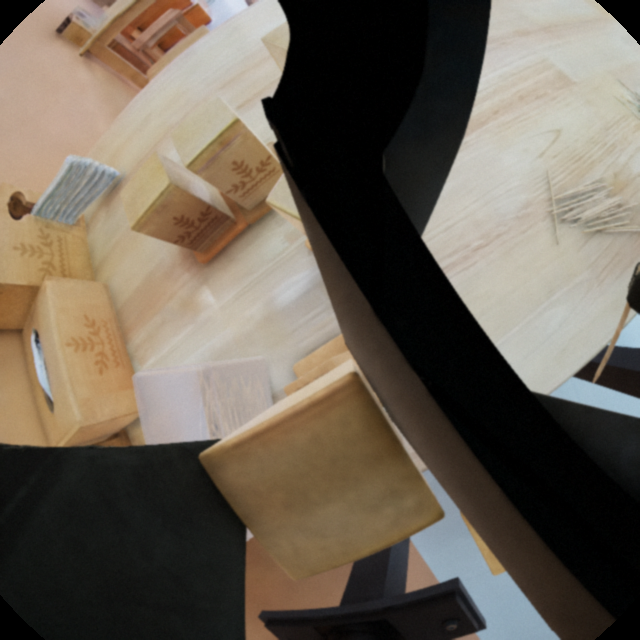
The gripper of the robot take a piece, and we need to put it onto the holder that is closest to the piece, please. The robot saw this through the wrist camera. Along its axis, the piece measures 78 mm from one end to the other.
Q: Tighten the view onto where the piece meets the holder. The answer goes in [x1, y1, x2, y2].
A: [150, 290, 490, 630]
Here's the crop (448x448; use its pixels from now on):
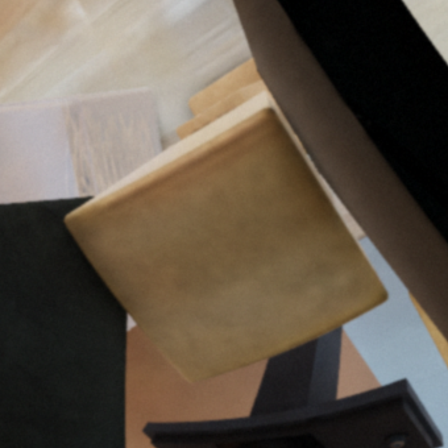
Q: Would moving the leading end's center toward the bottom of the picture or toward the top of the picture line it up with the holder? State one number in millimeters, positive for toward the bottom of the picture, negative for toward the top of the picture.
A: -7
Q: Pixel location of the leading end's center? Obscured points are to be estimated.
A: (246, 169)
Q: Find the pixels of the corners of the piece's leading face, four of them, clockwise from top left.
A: (166, 148), (266, 88), (327, 186), (227, 242)
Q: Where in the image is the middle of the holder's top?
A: (226, 145)
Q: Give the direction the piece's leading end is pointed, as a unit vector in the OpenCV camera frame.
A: [0.10, 0.10, 0.99]
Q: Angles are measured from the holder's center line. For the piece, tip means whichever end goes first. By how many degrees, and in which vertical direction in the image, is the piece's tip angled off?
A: 5° down
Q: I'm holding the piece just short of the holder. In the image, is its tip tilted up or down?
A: Down
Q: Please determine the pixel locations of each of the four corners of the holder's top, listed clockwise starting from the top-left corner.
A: (173, 129), (239, 88), (284, 160), (214, 196)
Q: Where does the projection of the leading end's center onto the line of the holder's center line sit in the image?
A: (222, 148)
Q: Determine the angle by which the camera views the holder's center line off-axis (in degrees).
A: 22
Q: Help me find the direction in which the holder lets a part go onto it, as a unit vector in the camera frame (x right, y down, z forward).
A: [0.29, 0.02, 0.96]
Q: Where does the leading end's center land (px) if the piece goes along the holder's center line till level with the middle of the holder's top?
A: (250, 165)
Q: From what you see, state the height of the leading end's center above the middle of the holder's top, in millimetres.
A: 5
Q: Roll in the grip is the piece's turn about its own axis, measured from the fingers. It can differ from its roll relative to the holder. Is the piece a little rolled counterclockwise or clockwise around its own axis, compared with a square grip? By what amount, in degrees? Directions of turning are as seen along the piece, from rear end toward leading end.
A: 0°
